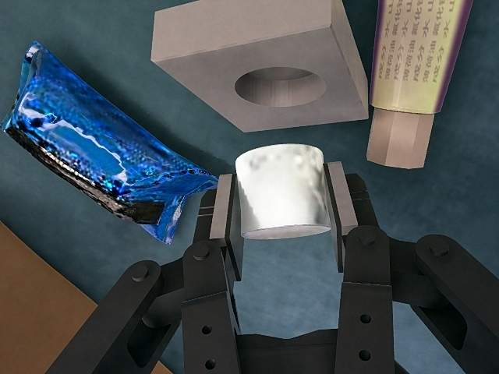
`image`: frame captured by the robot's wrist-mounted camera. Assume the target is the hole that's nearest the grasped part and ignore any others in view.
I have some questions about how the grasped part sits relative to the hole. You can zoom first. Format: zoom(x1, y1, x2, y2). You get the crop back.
zoom(120, 0, 420, 300)
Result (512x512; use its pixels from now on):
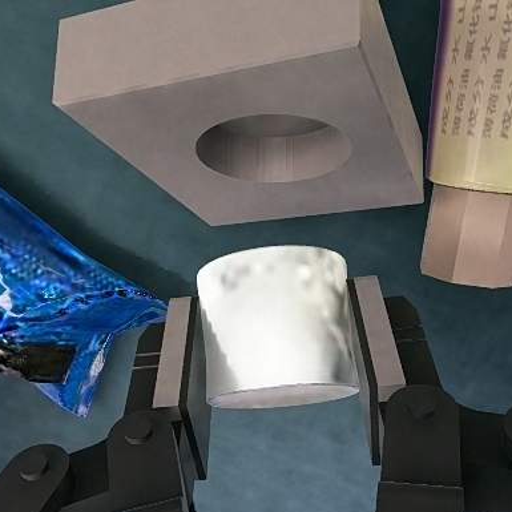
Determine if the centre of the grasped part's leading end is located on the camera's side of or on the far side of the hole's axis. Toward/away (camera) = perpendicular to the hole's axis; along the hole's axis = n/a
Far side
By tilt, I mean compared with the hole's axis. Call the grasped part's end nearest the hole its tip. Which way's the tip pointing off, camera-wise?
Away from the camera.
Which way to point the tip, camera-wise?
Toward the camera.
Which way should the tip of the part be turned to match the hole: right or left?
Right
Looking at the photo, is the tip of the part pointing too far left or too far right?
It's pointing too far left.
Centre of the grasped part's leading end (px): (270, 270)
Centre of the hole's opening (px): (272, 151)
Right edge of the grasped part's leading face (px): (345, 263)
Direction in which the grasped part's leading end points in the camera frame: [-0.07, -0.97, 0.24]
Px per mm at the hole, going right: 4.3
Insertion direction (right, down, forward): [0.03, -0.98, 0.20]
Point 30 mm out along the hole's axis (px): (270, 277)
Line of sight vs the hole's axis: 65°
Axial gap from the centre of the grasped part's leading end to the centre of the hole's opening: 26.8 mm
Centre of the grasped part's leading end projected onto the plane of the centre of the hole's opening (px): (273, 162)
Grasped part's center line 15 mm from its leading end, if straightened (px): (269, 334)
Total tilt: 7°
